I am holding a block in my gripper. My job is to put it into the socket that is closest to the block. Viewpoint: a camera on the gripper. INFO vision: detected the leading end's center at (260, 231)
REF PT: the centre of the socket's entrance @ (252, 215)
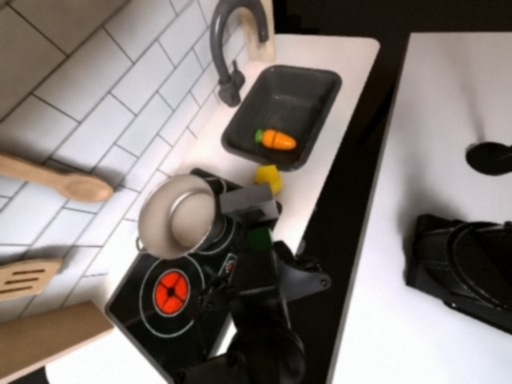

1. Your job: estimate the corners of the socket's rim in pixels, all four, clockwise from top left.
(236, 214), (261, 208), (266, 215), (246, 220)
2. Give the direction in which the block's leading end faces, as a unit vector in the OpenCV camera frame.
[-0.20, -0.87, 0.45]
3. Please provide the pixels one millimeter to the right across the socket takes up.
0.8
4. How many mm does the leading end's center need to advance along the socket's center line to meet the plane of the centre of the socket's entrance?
19.6 mm
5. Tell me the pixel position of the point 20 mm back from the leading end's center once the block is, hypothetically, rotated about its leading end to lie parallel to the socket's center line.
(263, 247)
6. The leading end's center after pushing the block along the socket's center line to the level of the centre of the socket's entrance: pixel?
(257, 216)
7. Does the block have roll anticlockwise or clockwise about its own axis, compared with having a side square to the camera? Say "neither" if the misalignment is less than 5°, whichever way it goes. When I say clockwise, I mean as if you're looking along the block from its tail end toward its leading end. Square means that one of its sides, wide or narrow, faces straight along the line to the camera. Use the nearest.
anticlockwise
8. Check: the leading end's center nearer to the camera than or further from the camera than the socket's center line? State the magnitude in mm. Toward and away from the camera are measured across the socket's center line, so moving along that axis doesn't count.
Can't tell exactly from this view: probably between 3.0 mm further and 25.0 mm further. A closer look or another angle would help.
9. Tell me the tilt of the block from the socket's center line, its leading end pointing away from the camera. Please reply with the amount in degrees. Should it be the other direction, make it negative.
5
